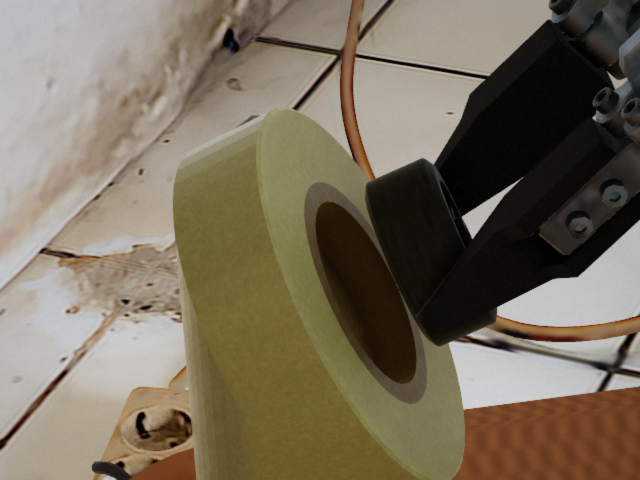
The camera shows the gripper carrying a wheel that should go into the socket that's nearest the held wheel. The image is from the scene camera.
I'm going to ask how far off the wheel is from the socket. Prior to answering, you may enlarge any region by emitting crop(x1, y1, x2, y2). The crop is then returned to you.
crop(240, 140, 570, 470)
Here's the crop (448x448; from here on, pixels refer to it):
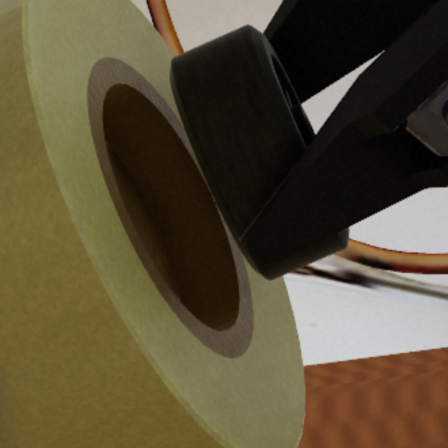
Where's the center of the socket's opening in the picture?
[172, 206]
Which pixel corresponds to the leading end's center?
[208, 175]
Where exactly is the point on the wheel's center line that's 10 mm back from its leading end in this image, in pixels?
[262, 151]
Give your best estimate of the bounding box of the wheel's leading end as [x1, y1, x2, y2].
[161, 72, 254, 278]
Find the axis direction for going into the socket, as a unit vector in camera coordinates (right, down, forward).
[-0.86, 0.41, 0.32]
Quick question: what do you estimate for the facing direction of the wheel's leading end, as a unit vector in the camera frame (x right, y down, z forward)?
[-0.91, 0.40, 0.12]
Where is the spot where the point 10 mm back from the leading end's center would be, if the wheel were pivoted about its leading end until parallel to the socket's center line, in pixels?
[260, 150]
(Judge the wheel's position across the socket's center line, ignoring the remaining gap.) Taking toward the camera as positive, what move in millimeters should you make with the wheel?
3.1 mm
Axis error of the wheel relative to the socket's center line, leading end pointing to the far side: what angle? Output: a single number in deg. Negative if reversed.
-12
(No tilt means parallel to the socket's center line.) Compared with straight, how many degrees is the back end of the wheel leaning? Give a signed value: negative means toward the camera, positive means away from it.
+12°
